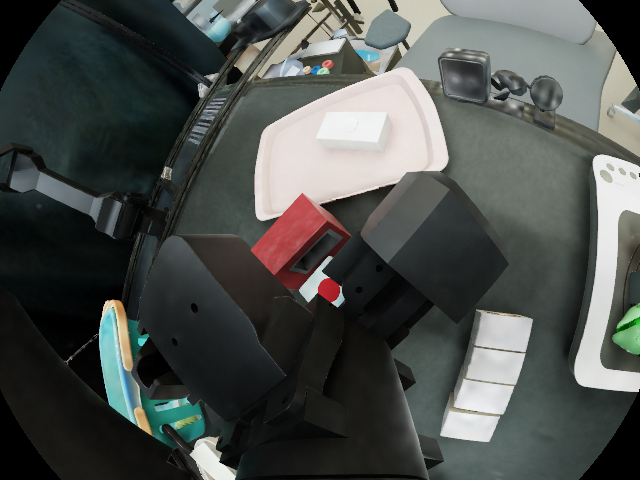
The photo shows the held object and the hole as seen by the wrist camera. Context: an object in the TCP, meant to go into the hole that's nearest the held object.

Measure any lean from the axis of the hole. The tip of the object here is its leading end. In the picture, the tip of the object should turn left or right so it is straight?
right
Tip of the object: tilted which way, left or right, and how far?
5° to the left
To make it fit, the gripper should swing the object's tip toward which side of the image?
Right
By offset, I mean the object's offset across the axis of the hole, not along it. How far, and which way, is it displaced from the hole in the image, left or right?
8.5 mm left
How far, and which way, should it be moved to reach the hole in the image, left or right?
8.5 mm right
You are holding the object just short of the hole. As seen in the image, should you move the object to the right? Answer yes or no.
Yes
